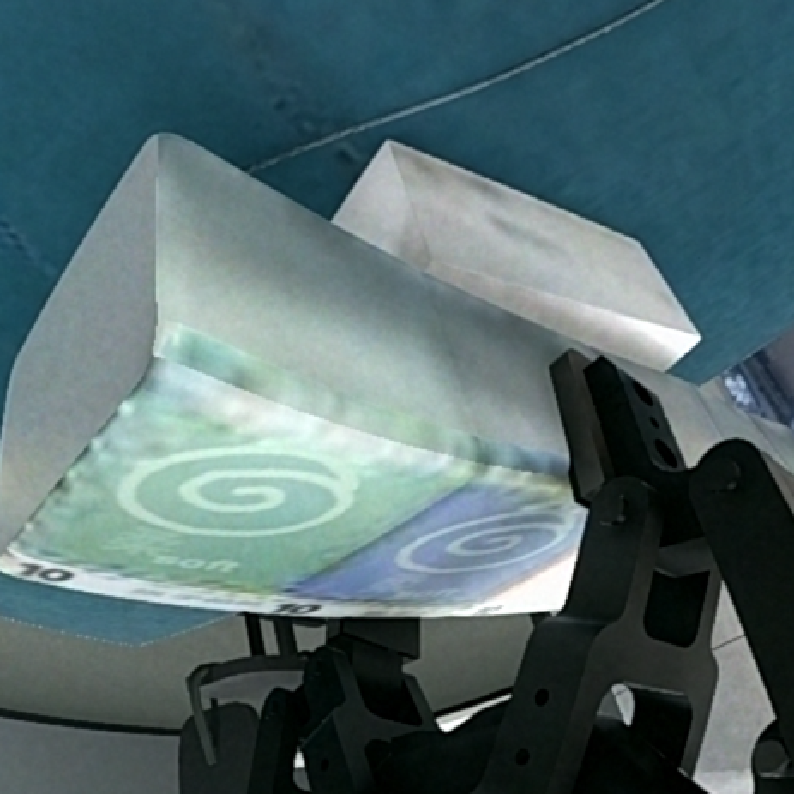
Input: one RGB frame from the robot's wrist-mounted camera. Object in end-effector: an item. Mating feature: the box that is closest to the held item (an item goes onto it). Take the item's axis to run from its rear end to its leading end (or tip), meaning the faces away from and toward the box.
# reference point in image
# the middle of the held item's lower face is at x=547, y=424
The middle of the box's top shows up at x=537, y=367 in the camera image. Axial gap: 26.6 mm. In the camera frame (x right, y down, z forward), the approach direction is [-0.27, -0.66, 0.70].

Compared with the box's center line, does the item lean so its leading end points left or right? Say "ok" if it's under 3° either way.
ok

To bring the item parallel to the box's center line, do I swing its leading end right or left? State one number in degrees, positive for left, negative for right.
0

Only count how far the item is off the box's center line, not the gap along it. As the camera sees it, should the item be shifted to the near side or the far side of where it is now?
the far side

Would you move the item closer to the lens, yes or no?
No

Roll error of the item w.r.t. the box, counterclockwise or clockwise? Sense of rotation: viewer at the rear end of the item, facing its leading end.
Clockwise

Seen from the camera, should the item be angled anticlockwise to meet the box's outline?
Yes

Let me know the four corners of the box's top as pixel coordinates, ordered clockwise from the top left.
x=432, y=259, x=703, y=337, x=598, y=430, x=322, y=397

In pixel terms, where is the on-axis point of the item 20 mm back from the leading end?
x=572, y=482

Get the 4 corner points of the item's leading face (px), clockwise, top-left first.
x=152, y=114, x=786, y=421, x=660, y=508, x=8, y=373

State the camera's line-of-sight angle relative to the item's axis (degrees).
64

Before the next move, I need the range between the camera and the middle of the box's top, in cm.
22.3 cm

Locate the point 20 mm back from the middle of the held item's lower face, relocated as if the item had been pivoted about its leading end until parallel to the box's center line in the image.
x=572, y=482

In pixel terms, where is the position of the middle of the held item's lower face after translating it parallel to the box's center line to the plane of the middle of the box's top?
x=517, y=354
